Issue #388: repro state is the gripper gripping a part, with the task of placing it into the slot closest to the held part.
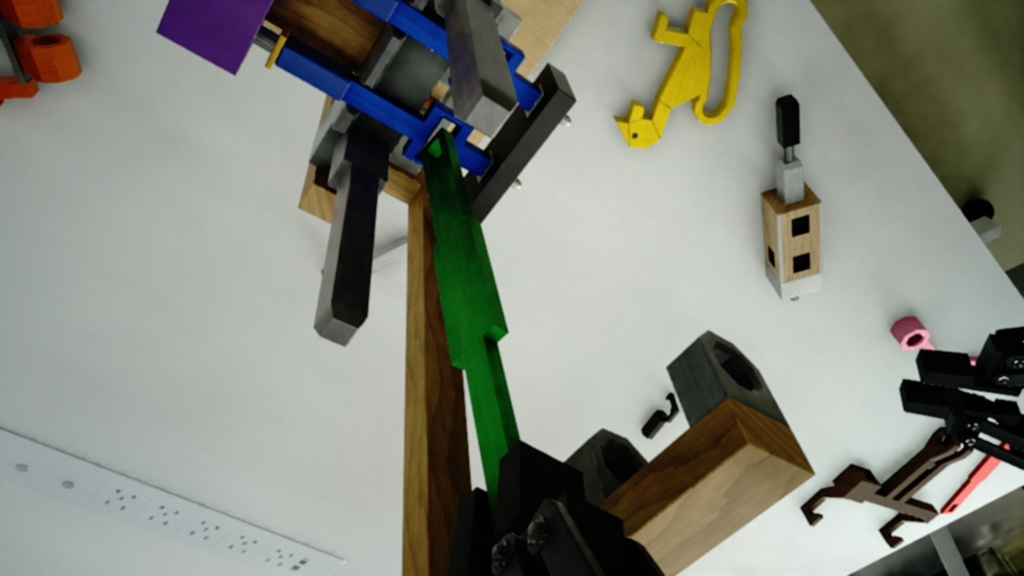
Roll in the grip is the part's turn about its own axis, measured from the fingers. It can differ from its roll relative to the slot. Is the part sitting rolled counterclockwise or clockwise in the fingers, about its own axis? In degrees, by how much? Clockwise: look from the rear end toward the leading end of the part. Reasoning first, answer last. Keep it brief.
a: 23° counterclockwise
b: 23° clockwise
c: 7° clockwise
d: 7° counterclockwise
Across its leading end, its midline runs from (426, 148) to (445, 127)
Square in the fingers, that would run from (427, 148) to (443, 126)
So it's rolled about 7° clockwise
=> c
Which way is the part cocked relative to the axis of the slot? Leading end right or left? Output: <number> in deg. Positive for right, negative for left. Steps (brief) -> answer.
Leading end at (435, 137)
50 mm back along its center line: (453, 222)
If it were straight, that would be at (439, 214)
The difference has a component of 13.5 px right
At about 3.45 px/mm, that's 13.5 / 3.45 = 3.9 mm
Its rear end leans asin(3.9 / 50) = 4° that way, so its leading end points left
=> -4
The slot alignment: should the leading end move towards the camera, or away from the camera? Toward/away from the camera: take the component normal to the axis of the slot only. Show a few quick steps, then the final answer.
Leading end at (435, 137), slot at (438, 142)
Gap along the axis ≈ 0.9 mm
Pushed straight in, it lands at (435, 136)
Its miss has a component of 6.0 px towards the camera
Scale that way ≈ 2.65 px/mm
Offset = 6.0 / 2.65 = 2.3 mm
=> Away
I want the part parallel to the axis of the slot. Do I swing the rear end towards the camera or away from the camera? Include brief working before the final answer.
If it were straight, the part would be seen about 26° from end-on
It's seen about 30° from end-on
Its rear end leans 30 - 26 = 4° away from the camera, so its leading end points towards the camera
=> Towards
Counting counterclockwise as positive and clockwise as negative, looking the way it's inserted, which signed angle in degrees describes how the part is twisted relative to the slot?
-7°
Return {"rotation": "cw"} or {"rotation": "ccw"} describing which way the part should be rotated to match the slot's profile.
{"rotation": "ccw"}
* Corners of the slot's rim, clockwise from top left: (442, 117), (460, 127), (433, 166), (416, 157)
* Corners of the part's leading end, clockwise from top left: (441, 124), (448, 129), (430, 150), (423, 145)
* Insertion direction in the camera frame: [-0.11, -0.61, 0.78]
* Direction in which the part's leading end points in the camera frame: [-0.18, -0.65, 0.74]
